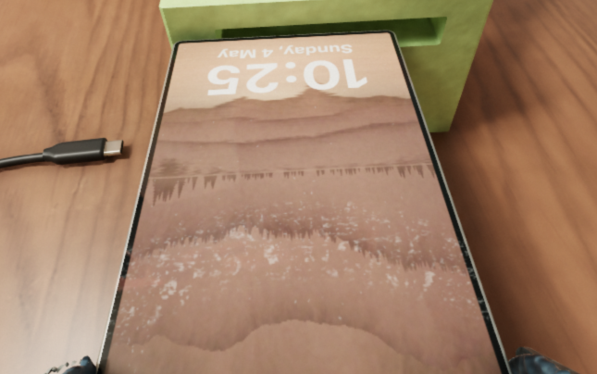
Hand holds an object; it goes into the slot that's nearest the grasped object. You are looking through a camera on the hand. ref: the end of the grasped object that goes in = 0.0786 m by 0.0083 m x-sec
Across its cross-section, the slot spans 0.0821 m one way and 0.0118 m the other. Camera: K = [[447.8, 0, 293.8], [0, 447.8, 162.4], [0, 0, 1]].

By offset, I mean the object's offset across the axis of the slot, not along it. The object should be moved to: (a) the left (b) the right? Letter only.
b
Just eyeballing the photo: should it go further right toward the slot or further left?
It should go further right.
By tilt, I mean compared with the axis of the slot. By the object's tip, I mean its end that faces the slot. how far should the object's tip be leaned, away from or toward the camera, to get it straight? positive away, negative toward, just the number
-2.1°
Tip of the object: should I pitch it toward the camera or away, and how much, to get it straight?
Toward, 2.1°
